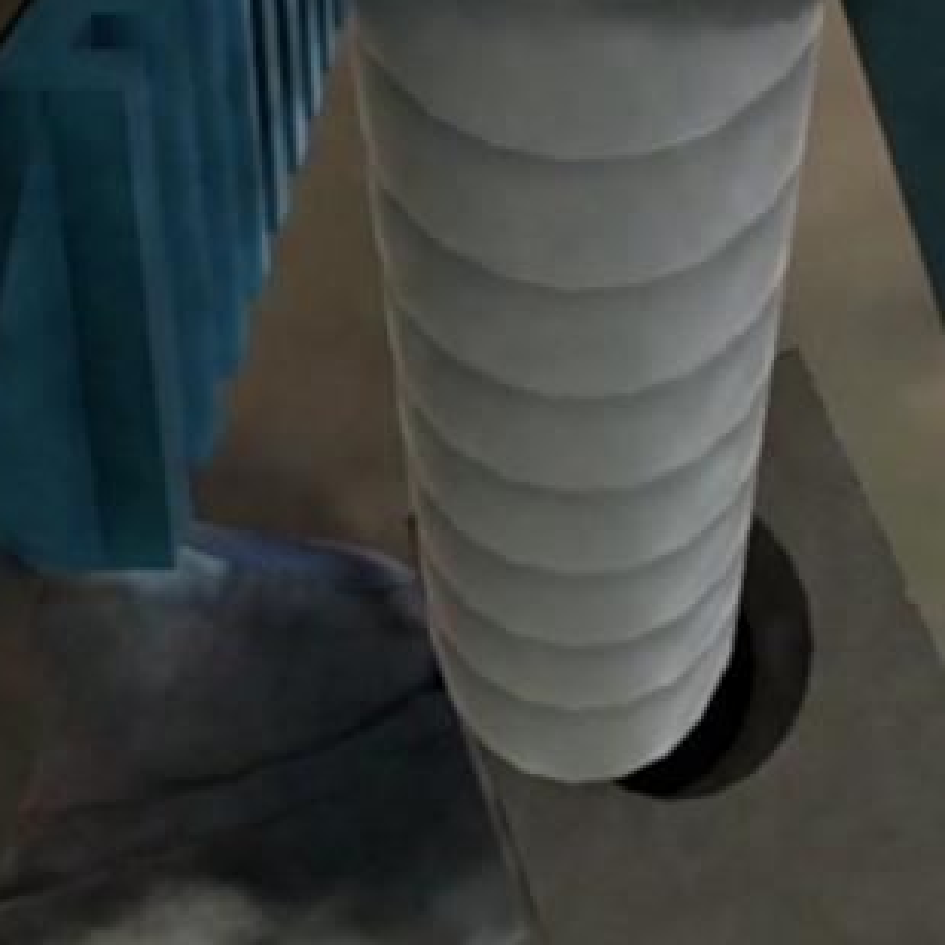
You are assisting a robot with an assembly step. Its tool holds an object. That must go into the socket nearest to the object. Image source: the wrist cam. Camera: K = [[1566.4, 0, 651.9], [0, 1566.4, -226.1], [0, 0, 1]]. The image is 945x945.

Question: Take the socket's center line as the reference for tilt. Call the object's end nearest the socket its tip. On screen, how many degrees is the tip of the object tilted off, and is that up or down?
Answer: 18°, down
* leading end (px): (583, 620)
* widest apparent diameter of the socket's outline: 316 px
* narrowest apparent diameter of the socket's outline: 274 px
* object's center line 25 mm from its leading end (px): (584, 477)
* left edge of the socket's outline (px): (535, 633)
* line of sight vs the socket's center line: 8°
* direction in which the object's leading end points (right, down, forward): [-0.03, 0.78, 0.63]

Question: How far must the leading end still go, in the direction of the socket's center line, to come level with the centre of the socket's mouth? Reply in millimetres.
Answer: Unclear from nearly end-on: probably 14 to 33 mm. A side view would settle it.
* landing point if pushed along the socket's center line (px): (568, 640)
